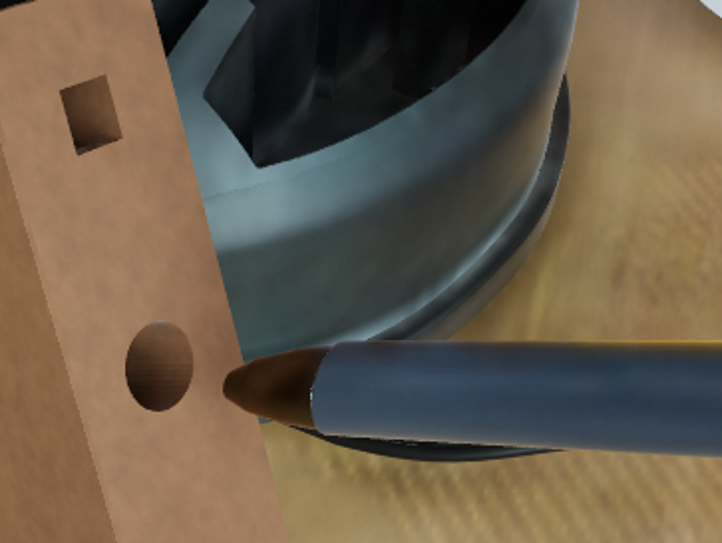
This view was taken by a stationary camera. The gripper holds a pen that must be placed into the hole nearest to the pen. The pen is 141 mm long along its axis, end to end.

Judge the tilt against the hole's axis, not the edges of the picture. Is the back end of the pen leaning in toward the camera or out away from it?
away
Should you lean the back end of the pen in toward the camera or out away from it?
toward
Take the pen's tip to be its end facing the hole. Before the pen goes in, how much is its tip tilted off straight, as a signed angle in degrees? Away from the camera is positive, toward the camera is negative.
-9.1°
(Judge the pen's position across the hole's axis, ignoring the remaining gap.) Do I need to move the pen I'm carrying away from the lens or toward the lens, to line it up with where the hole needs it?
I need to move it toward the lens.
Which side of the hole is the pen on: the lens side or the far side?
the far side
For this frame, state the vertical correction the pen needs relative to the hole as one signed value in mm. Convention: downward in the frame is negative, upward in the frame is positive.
+2.2 mm
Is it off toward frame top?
No
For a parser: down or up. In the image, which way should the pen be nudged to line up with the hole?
up
